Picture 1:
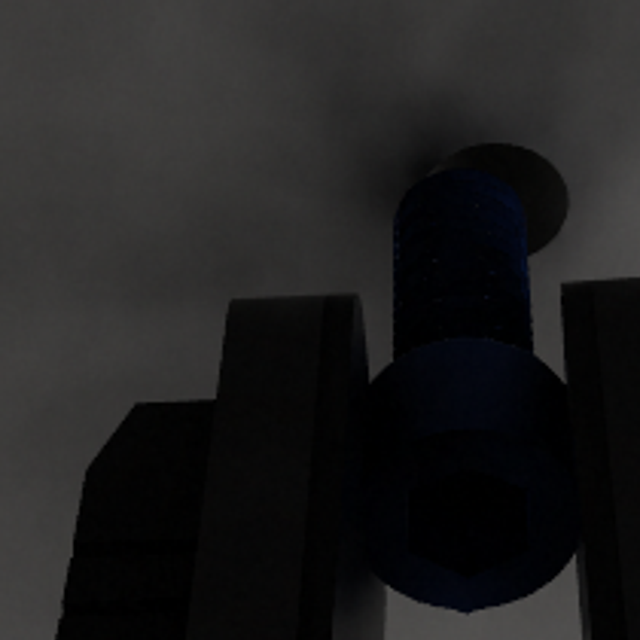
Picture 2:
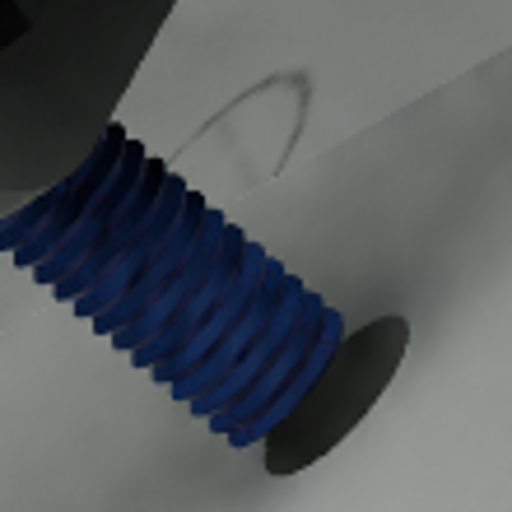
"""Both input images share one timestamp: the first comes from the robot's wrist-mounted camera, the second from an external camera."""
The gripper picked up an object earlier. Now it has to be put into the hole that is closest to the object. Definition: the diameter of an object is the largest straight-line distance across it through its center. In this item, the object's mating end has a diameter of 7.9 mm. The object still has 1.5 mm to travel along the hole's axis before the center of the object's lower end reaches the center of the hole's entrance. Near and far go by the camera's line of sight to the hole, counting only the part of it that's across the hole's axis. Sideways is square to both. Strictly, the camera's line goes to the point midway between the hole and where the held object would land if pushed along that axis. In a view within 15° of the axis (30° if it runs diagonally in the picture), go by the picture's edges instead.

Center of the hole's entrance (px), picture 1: [493, 205]
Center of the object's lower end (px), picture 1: [459, 217]
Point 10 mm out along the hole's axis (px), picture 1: [501, 310]
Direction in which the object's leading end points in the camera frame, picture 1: [-0.04, -0.47, 0.88]
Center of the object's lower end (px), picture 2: [286, 382]
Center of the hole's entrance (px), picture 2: [333, 394]
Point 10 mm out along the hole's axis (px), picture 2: [176, 270]
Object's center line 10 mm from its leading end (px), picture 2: [133, 251]
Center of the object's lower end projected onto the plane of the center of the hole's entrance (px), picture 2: [309, 400]
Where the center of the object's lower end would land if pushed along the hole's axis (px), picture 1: [458, 202]

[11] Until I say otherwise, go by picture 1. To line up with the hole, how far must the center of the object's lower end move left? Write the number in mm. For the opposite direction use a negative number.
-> -2

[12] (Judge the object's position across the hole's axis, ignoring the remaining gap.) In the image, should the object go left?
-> No

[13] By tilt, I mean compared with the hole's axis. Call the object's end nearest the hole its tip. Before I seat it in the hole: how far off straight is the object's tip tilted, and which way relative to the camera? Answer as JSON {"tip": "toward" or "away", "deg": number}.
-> {"tip": "away", "deg": 2.8}

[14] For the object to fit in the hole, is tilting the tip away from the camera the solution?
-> No

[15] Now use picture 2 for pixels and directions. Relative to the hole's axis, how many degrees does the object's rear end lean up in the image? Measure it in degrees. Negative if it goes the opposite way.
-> +1.8
